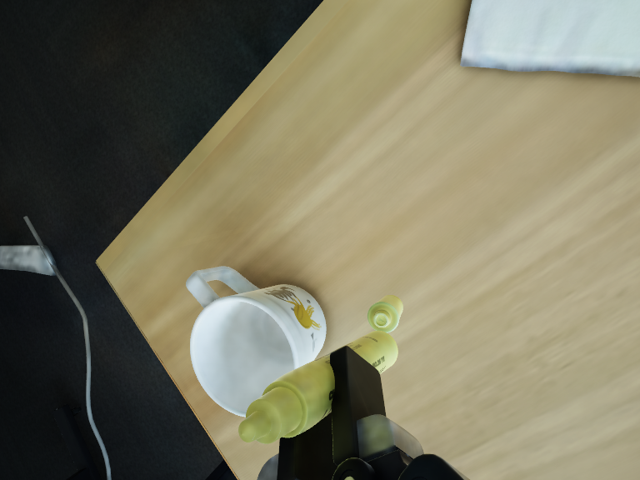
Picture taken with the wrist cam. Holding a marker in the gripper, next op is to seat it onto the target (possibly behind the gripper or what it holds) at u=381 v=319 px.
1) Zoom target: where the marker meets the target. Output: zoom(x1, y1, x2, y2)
zoom(340, 310, 440, 410)
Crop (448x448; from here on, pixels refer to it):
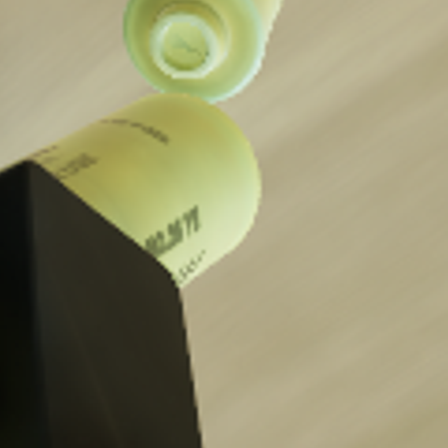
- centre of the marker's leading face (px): x=181, y=175
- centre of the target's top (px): x=185, y=42
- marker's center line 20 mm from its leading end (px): x=120, y=213
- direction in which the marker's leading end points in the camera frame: [0.44, 0.06, 0.90]
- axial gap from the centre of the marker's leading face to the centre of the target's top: 34.0 mm
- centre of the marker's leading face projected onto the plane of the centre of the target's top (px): x=241, y=77
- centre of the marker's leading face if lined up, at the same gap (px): x=117, y=133

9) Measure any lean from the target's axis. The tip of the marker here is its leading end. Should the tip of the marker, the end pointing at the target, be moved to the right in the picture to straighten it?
No

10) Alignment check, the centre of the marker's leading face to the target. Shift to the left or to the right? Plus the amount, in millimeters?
left, 7.2 mm

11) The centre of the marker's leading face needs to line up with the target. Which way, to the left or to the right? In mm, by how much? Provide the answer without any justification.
left, 7.2 mm

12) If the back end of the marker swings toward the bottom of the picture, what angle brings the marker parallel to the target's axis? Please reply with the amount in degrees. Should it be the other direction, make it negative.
+9

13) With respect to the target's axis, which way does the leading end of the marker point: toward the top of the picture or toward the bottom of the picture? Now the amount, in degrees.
down, 9 degrees

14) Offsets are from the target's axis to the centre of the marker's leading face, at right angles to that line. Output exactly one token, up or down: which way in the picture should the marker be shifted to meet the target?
up
